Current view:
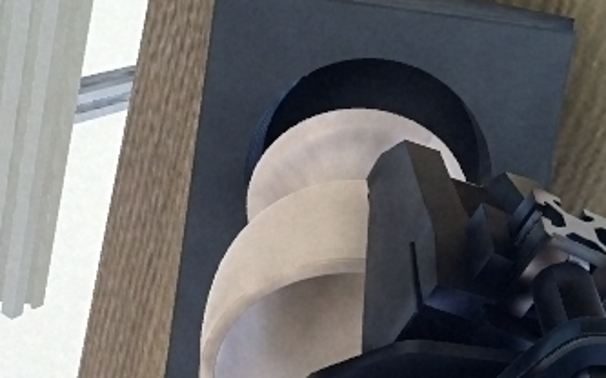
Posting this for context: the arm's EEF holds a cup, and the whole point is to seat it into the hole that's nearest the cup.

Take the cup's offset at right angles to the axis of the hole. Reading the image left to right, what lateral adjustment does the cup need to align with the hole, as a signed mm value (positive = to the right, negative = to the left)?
+1.3 mm
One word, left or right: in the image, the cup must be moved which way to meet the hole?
right
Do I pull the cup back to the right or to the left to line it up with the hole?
right
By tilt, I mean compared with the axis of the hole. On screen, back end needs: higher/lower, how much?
Higher, 20°
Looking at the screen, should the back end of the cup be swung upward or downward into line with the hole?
upward
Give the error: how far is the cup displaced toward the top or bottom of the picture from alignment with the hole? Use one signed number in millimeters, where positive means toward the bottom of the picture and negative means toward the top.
+1.9 mm
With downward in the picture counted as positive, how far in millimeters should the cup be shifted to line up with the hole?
-1.9 mm
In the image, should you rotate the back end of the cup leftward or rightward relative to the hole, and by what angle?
Leftward, 2°
